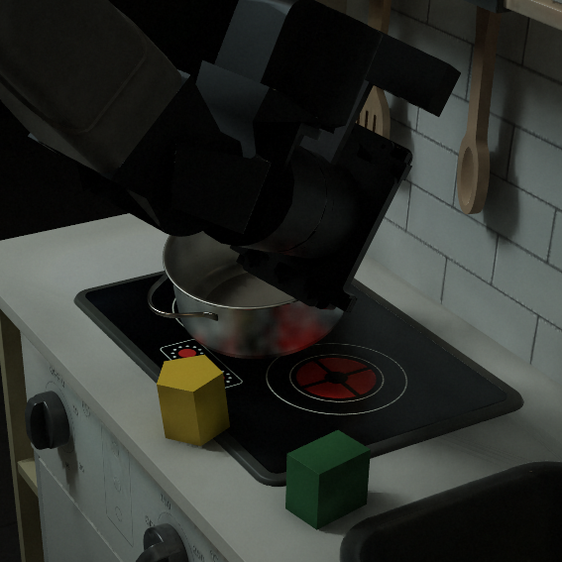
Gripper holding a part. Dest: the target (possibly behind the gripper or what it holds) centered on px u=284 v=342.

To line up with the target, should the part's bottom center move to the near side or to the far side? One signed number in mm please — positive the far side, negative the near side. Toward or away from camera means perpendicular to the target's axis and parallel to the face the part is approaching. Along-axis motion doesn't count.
-6.1
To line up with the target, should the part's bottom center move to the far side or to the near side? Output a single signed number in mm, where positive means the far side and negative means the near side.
-6.1
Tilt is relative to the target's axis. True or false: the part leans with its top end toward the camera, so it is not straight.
True
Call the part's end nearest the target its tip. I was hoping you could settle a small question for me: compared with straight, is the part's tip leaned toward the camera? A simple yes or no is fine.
No
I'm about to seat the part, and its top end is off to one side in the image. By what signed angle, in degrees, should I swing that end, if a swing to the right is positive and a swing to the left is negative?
5°
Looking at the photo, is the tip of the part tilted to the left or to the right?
To the right.
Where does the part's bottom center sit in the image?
(263, 309)
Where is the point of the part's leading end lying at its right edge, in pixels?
(338, 305)
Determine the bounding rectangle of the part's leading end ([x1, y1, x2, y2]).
[189, 263, 337, 359]
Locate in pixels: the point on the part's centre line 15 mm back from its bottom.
(261, 292)
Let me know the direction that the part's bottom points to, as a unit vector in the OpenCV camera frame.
[0.09, 0.69, 0.72]
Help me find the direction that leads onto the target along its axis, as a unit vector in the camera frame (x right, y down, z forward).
[-0.01, 0.83, 0.56]
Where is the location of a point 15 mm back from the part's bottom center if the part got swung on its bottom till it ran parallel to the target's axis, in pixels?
(263, 289)
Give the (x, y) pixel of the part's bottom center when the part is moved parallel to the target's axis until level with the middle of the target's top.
(262, 337)
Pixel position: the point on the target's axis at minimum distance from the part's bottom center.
(285, 314)
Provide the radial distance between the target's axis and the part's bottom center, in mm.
15.8
